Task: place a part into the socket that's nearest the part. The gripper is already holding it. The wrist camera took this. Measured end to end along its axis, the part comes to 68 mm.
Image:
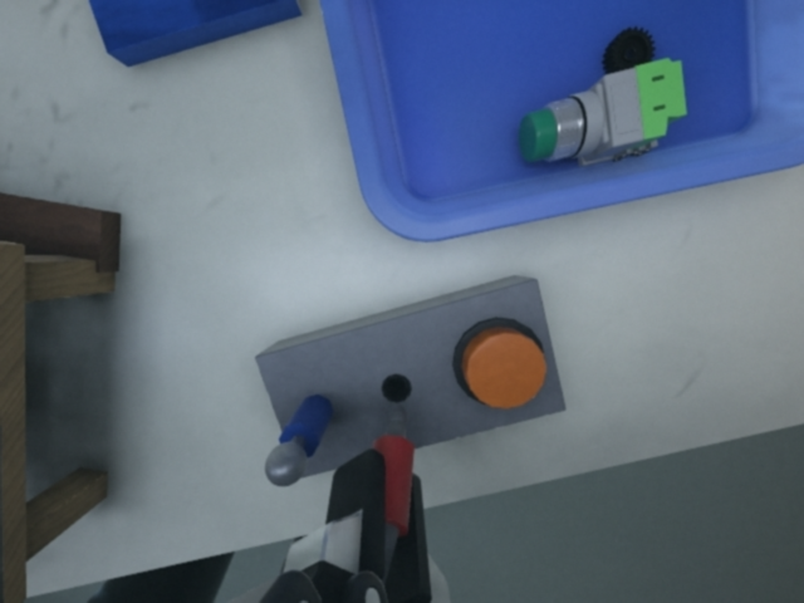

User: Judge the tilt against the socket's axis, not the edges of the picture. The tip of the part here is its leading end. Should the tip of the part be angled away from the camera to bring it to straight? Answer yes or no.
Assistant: yes
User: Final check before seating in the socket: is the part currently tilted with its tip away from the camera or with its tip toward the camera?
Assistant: It is tilted with its tip 28° toward the camera.
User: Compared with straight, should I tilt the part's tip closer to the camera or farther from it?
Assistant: Farther from the camera.
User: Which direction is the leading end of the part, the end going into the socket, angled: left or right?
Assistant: right
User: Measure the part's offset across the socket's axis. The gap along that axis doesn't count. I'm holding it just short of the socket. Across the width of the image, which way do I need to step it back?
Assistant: To the left.
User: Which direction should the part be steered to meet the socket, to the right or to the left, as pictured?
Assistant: It should be steered to the left.
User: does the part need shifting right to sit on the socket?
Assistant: no
